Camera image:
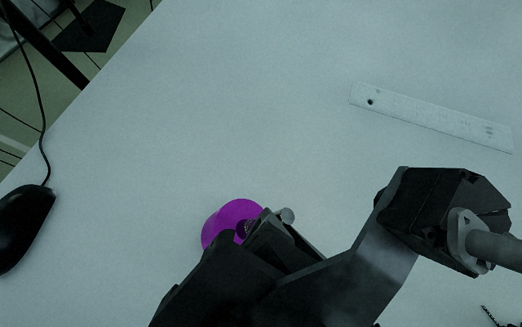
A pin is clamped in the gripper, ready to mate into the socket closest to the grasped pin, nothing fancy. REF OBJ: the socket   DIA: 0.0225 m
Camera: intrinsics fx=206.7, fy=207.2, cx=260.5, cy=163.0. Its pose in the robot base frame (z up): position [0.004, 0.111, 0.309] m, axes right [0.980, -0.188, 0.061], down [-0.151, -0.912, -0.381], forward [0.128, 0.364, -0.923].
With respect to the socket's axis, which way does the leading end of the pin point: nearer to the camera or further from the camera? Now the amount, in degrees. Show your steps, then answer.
Leading end at (252, 228)
50 mm back along its center line: (278, 219)
If it were straight, that would be at (278, 218)
The difference has a component of 0.3 px nearer to the camera
At about 0.96 px/mm, that's 0.3 / 0.96 = 0.3 mm
Its tail end leans asin(0.3 / 50) = 0° that way
Answer: 0 deg

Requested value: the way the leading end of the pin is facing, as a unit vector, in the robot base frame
[-0.42, 0.01, -0.91]

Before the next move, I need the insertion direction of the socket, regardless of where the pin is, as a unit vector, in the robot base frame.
[-0.43, 0.00, -0.90]

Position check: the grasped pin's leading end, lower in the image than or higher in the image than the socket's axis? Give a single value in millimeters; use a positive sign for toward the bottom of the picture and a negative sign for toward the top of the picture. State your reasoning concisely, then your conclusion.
Leading end at (252, 228), socket at (245, 229)
Gap along the axis ≈ 20.3 mm
Pushed straight in, it lands at (244, 231)
Its miss has a component of 1.6 px toward the bottom of the picture
Scale that way ≈ 0.93 px/mm
Offset = 1.6 / 0.93 = 1.7 mm
Answer: 1.7
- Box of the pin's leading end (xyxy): [243, 218, 260, 238]
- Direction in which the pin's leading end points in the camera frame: [-0.47, 0.40, 0.79]
